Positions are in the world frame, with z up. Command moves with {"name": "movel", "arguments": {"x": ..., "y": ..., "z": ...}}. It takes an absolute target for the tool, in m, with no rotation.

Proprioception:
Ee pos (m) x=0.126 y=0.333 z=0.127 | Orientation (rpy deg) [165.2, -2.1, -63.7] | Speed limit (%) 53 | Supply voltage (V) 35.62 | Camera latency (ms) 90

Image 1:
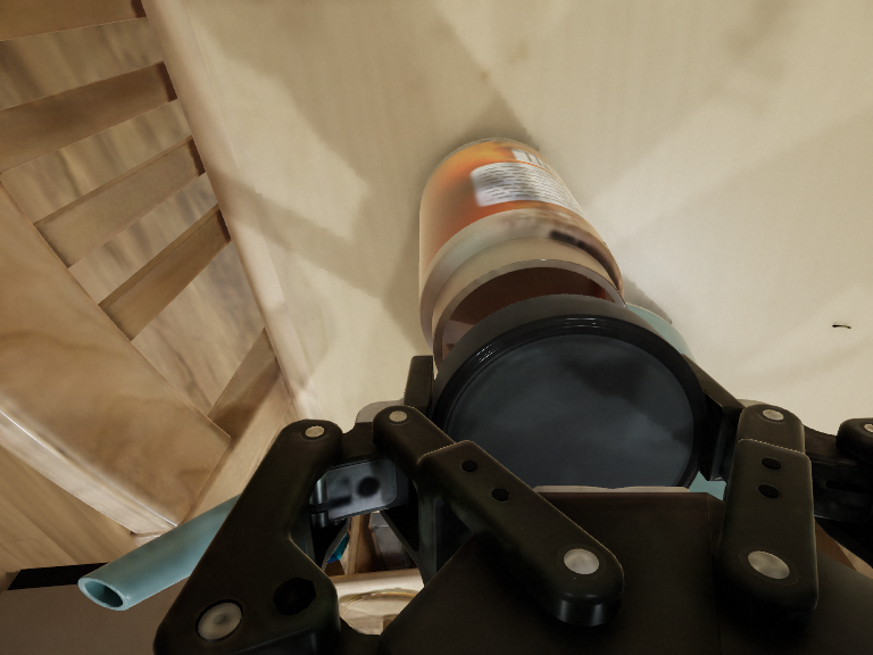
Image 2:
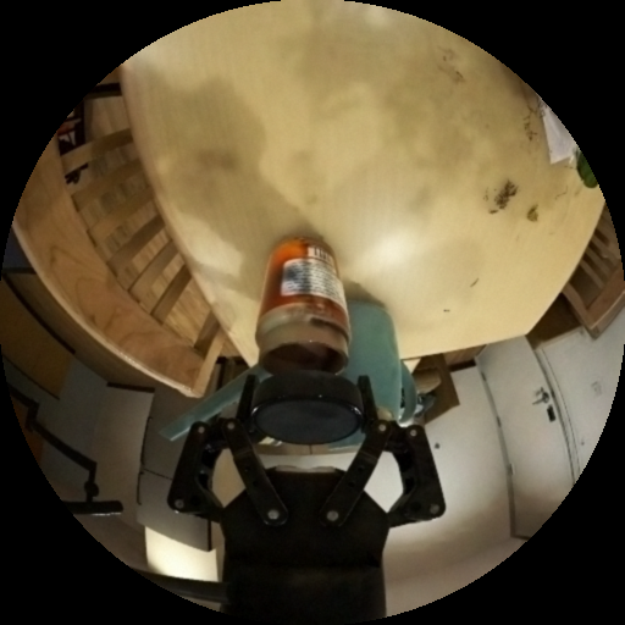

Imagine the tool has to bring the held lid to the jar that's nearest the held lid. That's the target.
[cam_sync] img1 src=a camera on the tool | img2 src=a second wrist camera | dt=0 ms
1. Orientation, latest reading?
[165.2, -2.1, -63.7]

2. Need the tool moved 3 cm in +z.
{"name": "movel", "arguments": {"x": 0.126, "y": 0.333, "z": 0.157}}

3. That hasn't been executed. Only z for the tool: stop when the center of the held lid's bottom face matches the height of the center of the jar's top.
{"name": "movel", "arguments": {"x": 0.126, "y": 0.333, "z": 0.099}}
